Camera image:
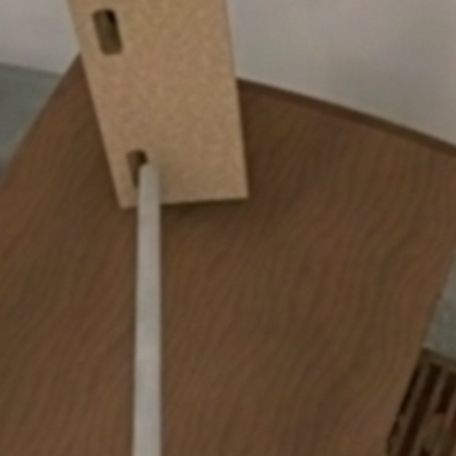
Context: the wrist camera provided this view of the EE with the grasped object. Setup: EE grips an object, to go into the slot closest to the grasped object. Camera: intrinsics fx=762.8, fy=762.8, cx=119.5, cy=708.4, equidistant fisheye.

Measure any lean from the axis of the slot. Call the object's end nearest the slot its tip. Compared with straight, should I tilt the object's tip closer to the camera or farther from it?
Farther from the camera.
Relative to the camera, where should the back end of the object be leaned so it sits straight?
Toward the camera
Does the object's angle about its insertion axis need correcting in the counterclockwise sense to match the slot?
Yes.
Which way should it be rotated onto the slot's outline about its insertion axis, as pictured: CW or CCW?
CCW
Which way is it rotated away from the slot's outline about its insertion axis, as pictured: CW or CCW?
CW
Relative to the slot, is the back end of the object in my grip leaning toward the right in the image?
Yes
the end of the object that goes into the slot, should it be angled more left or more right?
right
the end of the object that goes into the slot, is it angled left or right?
left
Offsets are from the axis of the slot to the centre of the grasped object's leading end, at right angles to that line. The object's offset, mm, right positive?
3.6 mm
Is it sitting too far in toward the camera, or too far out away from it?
Too far in toward the camera
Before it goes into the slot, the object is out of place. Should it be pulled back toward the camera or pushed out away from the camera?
Pushed out
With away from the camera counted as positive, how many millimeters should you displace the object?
2.4 mm
